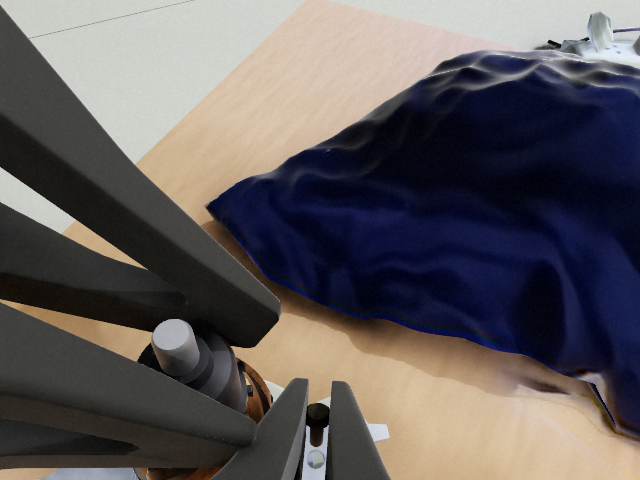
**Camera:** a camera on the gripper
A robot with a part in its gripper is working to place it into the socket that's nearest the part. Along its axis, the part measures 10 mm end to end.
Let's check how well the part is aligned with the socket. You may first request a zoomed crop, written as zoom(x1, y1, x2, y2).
zoom(250, 370, 360, 480)
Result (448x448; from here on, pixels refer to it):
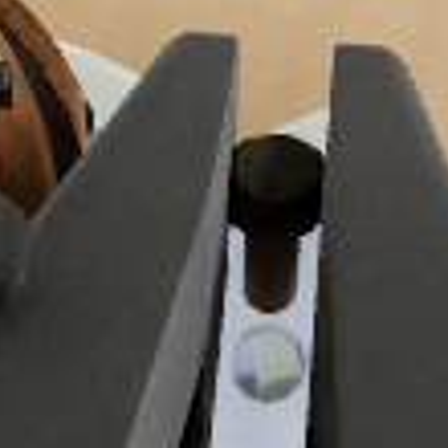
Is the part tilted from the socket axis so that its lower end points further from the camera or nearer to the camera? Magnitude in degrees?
nearer, 16°
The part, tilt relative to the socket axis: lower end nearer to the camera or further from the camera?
nearer
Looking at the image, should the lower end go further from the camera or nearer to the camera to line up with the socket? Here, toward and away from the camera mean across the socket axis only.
further
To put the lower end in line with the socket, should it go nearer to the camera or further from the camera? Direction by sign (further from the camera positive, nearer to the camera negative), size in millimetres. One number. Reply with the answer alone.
2
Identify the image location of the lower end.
[269, 295]
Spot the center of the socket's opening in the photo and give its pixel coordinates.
[266, 363]
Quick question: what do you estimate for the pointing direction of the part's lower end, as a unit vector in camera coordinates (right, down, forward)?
[-0.04, 0.83, 0.56]
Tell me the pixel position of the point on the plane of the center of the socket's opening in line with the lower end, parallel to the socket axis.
[261, 397]
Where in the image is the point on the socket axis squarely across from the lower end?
[275, 258]
